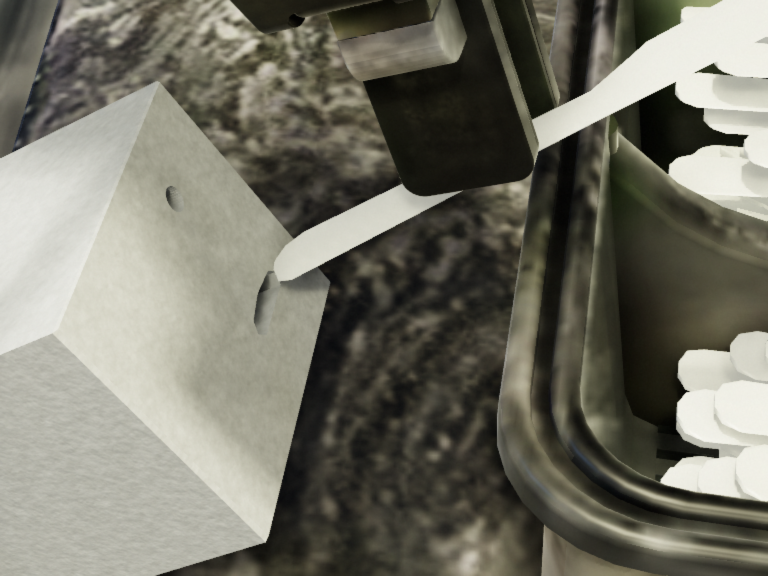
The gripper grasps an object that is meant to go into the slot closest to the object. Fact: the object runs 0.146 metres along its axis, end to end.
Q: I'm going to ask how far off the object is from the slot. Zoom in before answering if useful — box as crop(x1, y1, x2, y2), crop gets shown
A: crop(230, 130, 500, 400)
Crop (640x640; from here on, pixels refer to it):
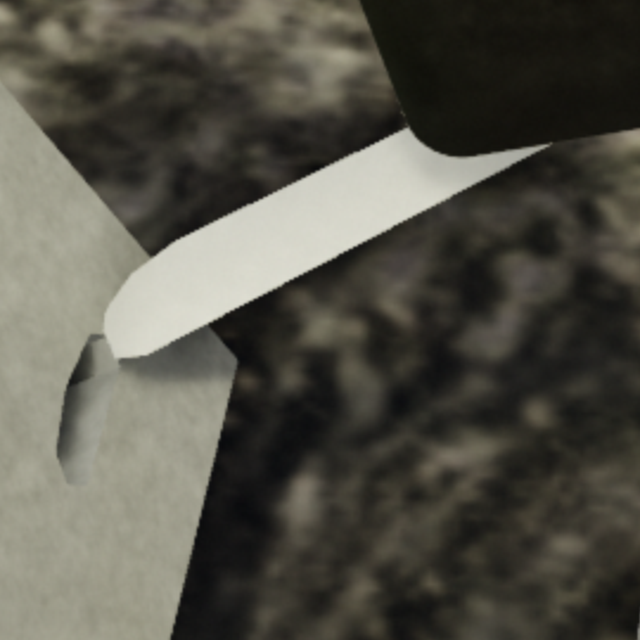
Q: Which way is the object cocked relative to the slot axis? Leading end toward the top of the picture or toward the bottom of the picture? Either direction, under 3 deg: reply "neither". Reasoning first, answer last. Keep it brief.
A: Leading end at (110, 322)
30 mm back along its center line: (417, 162)
If it were straight, that would be at (434, 192)
The difference has a component of 34.3 px toward the top of the picture
At about 13.62 px/mm, that's 34.3 / 13.62 = 2.5 mm
Its rear end leans asin(2.5 / 30) = 5° that way, so its leading end points toward the bottom of the picture
=> down
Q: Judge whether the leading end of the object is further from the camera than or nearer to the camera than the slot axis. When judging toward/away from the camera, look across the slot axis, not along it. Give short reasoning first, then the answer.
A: Leading end at (110, 322), slot at (85, 405)
Gap along the axis ≈ 0.4 mm
Pushed straight in, it lands at (106, 324)
Its miss has a component of 49.0 px further from the camera
Scale that way ≈ 6.86 px/mm
Offset = 49.0 / 6.86 = 7.1 mm
=> further
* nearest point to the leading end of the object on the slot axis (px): (90, 403)
